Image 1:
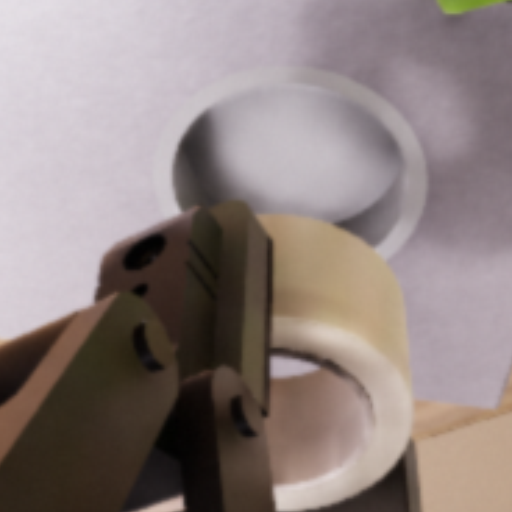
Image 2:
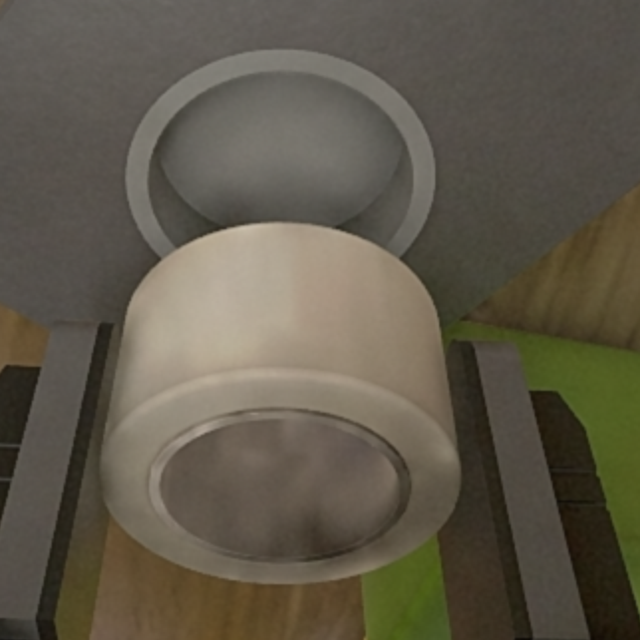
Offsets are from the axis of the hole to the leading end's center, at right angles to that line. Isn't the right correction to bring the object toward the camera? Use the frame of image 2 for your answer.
No
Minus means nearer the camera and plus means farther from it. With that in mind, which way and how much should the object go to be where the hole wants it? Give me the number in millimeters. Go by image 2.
+0.6 mm
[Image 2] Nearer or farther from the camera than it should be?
nearer
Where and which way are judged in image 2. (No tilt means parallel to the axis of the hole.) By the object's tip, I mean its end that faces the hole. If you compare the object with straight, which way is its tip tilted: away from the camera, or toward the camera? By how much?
Toward the camera, 2.5 degrees
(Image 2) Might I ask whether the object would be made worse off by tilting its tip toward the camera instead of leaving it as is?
Yes
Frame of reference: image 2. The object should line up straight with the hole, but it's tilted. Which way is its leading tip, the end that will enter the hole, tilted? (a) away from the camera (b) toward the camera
b
